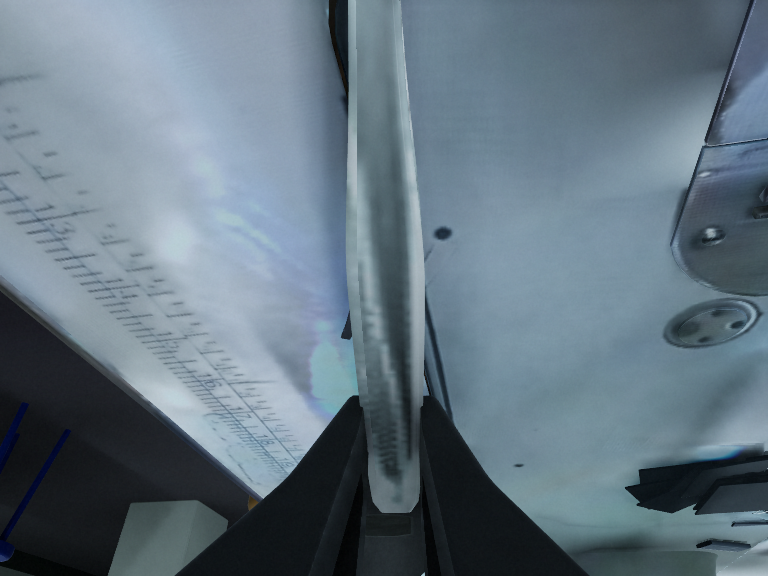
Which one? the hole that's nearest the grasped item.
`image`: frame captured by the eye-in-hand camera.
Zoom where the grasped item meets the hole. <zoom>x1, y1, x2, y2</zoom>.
<zoom>270, 386, 460, 576</zoom>
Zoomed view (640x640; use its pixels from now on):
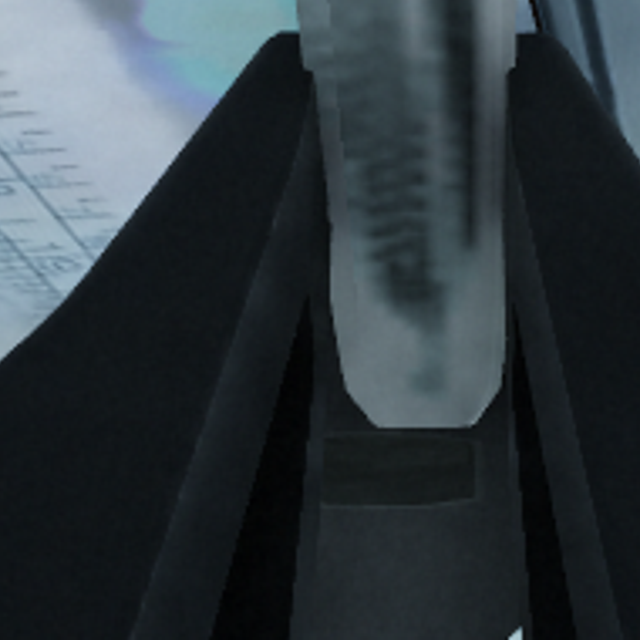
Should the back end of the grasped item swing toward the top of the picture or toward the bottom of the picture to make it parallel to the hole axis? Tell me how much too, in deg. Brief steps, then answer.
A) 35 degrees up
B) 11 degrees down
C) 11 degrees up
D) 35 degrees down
Leading end at (423, 404)
30 mm back along its center line: (416, 177)
If it were straight, that would be at (422, 501)
The difference has a component of 310.3 px toward the top of the picture
At about 18.19 px/mm, that's 310.3 / 18.19 = 17.1 mm
Its back end leans asin(17.1 / 30) = 35° that way, so its leading end points toward the bottom of the picture
So: D
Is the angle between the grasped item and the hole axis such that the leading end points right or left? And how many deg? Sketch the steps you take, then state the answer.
Leading end at (423, 404)
30 mm back along its center line: (416, 177)
If it were straight, that would be at (422, 501)
The difference has a component of 4.8 px left
At about 17.15 px/mm, that's 4.8 / 17.15 = 0.3 mm
Its back end leans asin(0.3 / 30) = 1° that way, so its leading end points right
So: right, 1 degree
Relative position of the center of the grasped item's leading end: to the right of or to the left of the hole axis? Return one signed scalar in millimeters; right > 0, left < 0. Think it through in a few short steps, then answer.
Leading end at (423, 404), hole at (387, 470)
Gap along the axis ≈ 3.9 mm
Pushed straight in, it lands at (424, 395)
Its miss has a component of 37.0 px right
Scale that way ≈ 13.47 px/mm
Offset = 37.0 / 13.47 = 2.7 mm
So: +2.7
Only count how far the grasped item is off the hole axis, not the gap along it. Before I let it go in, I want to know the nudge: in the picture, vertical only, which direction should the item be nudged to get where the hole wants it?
Down
